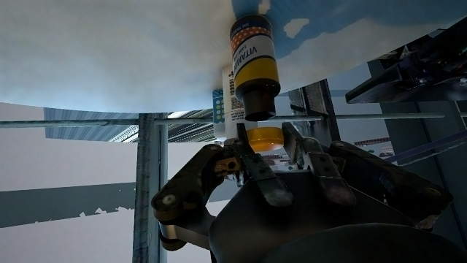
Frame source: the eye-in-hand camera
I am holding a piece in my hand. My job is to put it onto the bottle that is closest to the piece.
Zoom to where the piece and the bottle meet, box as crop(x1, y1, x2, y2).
crop(210, 80, 310, 180)
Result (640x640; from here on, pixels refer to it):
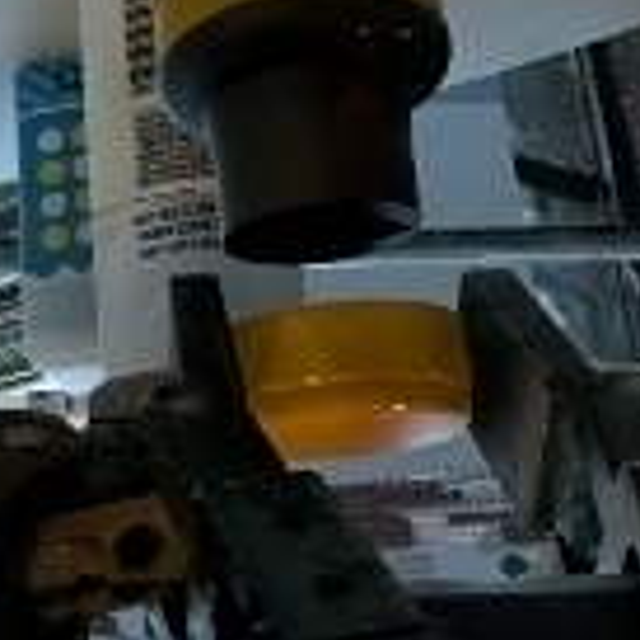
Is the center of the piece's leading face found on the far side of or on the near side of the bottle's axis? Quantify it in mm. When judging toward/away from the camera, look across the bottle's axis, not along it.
Unclear from this view: somewhere between 9.0 mm to the near side and 2.0 mm to the far side. A closer look or another angle would help.
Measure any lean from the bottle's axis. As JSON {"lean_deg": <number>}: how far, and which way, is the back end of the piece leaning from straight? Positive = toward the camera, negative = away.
{"lean_deg": 2}
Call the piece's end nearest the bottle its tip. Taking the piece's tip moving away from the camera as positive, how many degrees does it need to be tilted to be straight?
-2°
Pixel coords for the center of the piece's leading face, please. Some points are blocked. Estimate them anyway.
(330, 339)
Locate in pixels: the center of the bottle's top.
(321, 236)
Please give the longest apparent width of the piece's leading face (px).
266 px
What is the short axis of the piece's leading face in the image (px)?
68 px
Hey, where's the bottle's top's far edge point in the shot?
(324, 264)
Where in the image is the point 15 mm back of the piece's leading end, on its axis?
(340, 437)
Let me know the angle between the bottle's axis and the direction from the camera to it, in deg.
73 degrees
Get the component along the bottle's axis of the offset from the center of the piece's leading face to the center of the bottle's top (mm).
17.1 mm
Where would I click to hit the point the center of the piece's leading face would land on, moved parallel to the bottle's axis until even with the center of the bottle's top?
(318, 232)
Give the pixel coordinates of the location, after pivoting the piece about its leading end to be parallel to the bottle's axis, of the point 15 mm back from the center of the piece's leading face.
(340, 437)
